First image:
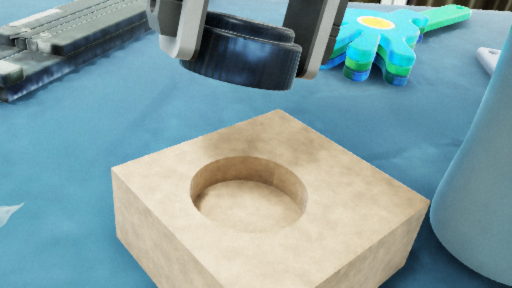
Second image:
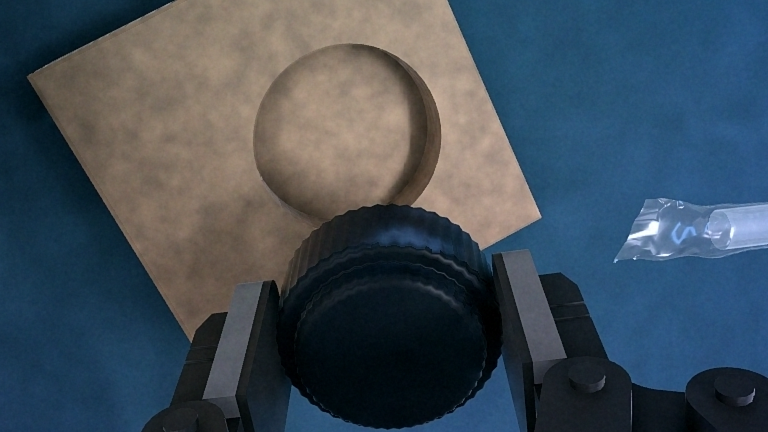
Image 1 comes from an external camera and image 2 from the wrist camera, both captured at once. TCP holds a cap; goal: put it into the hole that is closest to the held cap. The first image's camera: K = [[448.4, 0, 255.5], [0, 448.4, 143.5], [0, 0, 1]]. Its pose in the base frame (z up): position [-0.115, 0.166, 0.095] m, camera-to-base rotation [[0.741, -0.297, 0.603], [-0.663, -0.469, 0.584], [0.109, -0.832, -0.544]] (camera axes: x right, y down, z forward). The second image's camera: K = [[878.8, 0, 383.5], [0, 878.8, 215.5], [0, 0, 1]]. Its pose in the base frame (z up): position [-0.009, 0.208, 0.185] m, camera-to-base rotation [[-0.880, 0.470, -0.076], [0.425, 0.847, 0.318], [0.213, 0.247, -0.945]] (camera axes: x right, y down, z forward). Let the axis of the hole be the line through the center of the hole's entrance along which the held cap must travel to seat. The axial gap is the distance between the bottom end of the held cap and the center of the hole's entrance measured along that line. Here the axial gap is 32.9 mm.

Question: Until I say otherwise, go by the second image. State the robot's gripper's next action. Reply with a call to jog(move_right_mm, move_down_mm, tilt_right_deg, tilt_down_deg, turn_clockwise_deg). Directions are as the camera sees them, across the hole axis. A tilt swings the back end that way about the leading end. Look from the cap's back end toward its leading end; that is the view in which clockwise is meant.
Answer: jog(-1.6, -25.4, 12, -14, 0)
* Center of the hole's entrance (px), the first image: [249, 190]
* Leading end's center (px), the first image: [236, 75]
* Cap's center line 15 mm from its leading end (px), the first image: [245, 34]
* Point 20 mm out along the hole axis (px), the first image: [255, 143]
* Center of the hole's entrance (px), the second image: [349, 140]
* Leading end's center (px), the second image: [388, 296]
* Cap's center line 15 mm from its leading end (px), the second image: [389, 342]
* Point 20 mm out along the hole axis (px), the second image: [366, 156]
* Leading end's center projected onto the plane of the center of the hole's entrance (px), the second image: [357, 248]
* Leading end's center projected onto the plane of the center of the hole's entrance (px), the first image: [229, 150]
